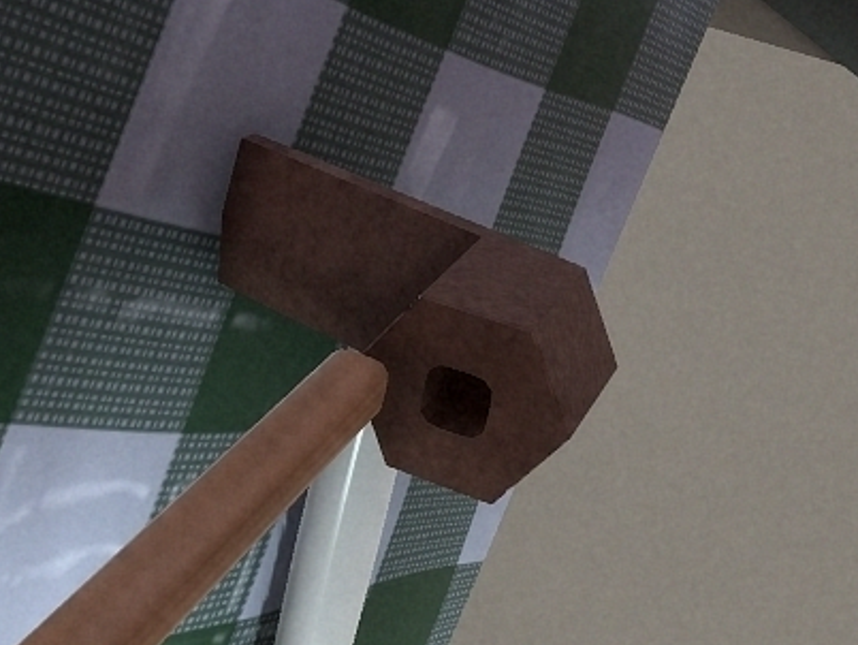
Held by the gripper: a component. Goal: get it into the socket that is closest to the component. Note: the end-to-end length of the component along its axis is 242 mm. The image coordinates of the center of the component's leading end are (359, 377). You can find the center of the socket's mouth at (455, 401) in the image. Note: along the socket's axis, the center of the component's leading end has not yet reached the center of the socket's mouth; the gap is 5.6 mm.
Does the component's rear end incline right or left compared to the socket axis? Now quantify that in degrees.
right, 0.1 degrees
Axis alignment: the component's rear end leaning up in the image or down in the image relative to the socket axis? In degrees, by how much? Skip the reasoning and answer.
down, 0.1 degrees
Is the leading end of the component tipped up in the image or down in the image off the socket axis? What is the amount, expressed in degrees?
up, 0.1 degrees
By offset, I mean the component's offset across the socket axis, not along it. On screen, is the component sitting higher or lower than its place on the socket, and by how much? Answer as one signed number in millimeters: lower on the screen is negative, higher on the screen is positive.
+3 mm
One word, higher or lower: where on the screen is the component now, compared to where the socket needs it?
higher
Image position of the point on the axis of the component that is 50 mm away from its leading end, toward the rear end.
(112, 624)
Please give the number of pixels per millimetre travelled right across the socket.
10.2
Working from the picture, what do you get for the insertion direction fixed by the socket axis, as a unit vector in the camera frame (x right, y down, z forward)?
[0.52, -0.26, 0.81]
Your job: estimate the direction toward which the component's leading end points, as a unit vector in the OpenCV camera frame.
[0.52, -0.26, 0.81]
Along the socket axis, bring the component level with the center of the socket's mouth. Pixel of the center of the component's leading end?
(380, 358)
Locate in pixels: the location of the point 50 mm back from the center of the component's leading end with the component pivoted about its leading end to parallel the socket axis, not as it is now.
(110, 622)
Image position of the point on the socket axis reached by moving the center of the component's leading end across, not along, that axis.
(437, 423)
